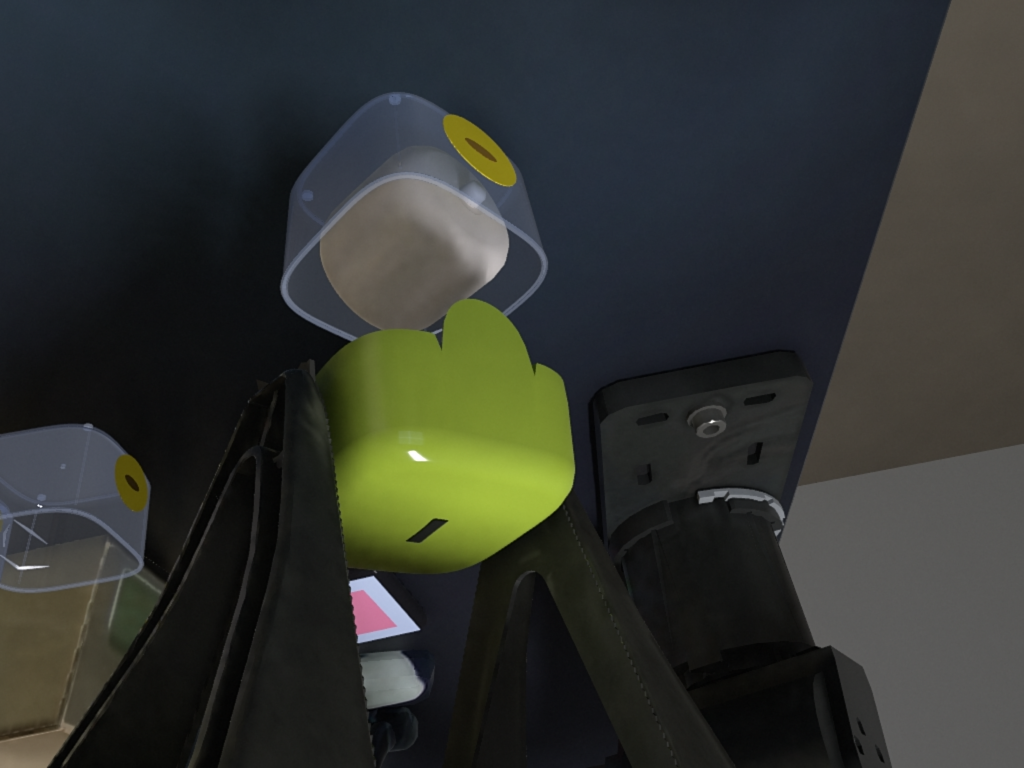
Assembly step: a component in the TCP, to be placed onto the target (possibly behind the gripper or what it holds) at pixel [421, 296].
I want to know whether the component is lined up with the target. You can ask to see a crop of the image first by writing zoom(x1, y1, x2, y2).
zoom(150, 110, 720, 680)
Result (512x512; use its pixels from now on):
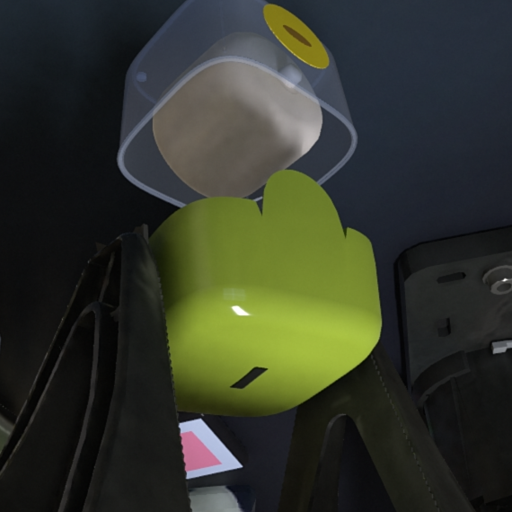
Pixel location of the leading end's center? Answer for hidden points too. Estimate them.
[236, 236]
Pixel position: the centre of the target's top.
[243, 167]
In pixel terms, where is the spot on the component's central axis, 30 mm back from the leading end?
[248, 374]
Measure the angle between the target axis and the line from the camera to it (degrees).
46°
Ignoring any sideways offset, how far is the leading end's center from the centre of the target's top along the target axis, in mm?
25.2 mm
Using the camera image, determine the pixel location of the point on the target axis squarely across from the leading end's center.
[252, 254]
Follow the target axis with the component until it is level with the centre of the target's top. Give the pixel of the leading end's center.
[228, 147]
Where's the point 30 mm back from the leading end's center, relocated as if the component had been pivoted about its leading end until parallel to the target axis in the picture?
[247, 368]
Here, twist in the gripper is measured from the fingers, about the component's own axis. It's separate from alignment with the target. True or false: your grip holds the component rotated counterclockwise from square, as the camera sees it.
True
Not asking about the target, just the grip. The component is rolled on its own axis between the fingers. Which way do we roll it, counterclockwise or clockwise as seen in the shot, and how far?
Clockwise, 10°
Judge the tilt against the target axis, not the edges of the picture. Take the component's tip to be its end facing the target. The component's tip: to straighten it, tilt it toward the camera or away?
Away, by 4°.
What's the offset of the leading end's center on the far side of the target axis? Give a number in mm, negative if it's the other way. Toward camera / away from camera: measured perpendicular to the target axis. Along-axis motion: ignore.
-6.6
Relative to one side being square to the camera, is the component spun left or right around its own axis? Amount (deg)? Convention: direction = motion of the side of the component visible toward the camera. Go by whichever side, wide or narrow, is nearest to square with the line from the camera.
Right, 32°
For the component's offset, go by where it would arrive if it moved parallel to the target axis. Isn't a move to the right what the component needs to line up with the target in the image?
Yes
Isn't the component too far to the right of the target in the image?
No
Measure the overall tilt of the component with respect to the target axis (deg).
4°
